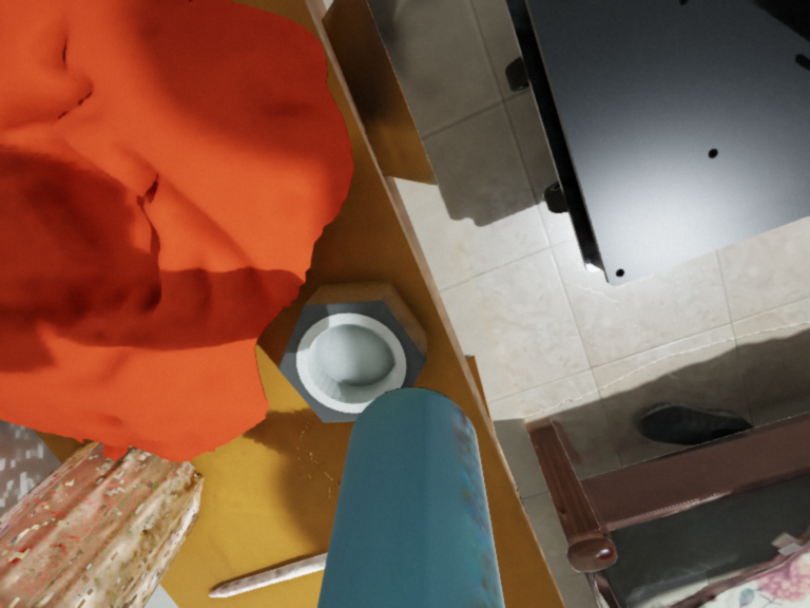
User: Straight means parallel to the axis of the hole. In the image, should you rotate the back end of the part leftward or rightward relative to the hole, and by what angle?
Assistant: Leftward, 2°
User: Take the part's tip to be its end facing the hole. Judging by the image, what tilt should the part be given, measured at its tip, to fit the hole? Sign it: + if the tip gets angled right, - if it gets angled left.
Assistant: 2°
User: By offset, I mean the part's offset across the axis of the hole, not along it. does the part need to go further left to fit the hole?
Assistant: yes
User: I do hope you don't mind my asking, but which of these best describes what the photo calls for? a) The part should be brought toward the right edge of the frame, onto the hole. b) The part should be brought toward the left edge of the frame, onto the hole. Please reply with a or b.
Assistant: b
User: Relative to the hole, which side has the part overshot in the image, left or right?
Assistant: Right
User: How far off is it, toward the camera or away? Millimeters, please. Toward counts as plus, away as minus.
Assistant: +20.0 mm
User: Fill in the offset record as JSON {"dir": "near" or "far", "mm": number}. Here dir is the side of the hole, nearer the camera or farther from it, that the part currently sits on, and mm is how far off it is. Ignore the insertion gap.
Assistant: {"dir": "near", "mm": 20.0}
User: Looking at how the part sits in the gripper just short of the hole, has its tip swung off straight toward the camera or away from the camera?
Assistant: Its tip has swung 6° toward the camera.
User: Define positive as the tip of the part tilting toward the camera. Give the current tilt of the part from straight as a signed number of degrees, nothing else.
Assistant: 6
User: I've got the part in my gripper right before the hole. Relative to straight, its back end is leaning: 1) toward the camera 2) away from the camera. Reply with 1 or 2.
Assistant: 2
